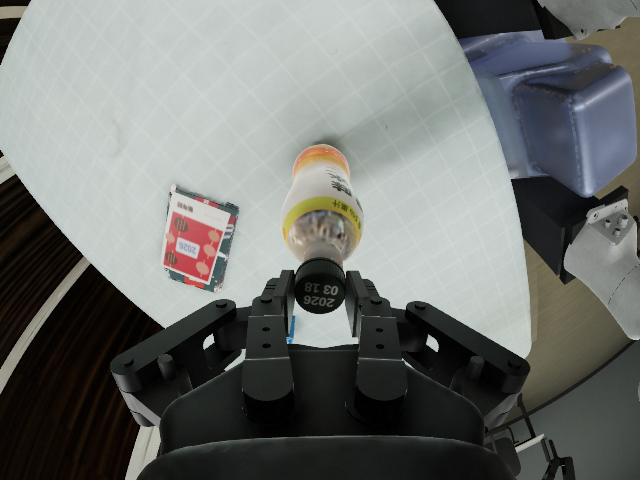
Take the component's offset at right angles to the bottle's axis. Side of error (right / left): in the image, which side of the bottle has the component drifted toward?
Left

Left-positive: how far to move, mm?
-2 mm

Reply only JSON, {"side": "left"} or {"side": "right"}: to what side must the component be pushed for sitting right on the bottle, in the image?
{"side": "right"}

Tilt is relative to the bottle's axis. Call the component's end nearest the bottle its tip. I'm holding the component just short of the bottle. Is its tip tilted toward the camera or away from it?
Away from the camera.

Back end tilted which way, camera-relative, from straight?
Toward the camera.

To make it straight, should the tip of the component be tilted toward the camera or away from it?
The tip should be tilted 9° toward the camera.
